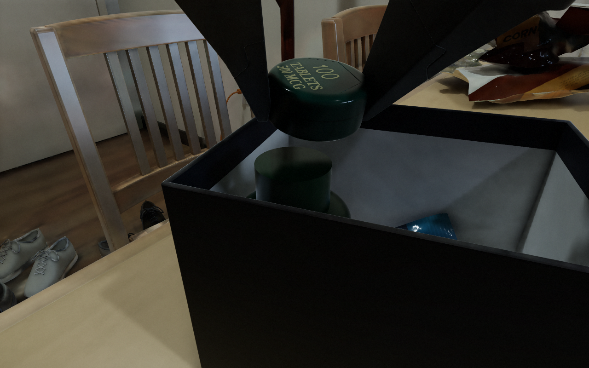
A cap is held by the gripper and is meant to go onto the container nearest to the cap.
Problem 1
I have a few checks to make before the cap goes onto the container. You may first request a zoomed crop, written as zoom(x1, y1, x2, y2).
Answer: zoom(220, 30, 430, 240)
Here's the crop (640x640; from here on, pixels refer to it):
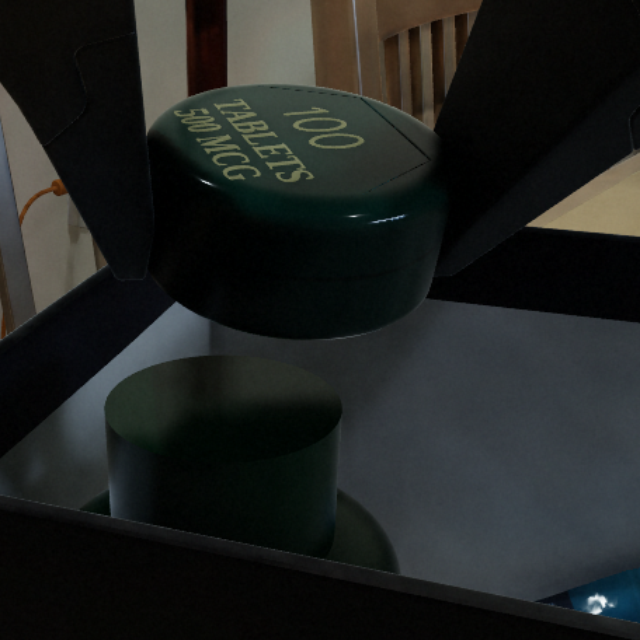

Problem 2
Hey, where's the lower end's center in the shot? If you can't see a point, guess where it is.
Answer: (287, 261)

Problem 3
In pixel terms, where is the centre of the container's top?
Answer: (223, 403)

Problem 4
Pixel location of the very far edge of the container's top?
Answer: (226, 354)

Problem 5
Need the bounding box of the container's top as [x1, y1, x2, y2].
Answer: [105, 355, 342, 462]

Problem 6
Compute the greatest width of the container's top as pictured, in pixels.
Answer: 237 px

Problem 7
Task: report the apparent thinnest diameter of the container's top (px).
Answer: 107 px

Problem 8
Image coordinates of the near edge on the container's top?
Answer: (218, 463)

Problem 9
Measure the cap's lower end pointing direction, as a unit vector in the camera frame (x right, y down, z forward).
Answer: [-0.08, 0.75, 0.65]

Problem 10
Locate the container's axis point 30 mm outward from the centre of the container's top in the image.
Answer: (223, 174)

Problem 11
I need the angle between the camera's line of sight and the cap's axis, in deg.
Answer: 60.4°

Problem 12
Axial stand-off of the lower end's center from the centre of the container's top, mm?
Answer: 13.6 mm

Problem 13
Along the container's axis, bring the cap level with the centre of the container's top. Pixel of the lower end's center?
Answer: (284, 352)

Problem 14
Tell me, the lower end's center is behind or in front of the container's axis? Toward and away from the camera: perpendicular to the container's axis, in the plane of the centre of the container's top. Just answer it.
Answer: Behind

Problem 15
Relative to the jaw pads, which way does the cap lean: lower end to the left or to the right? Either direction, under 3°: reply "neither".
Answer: neither

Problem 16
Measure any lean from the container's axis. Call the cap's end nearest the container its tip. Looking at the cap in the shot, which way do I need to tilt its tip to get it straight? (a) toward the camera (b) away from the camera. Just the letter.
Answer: a

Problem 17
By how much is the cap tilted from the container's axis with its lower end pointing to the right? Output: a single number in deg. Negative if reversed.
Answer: -4.5
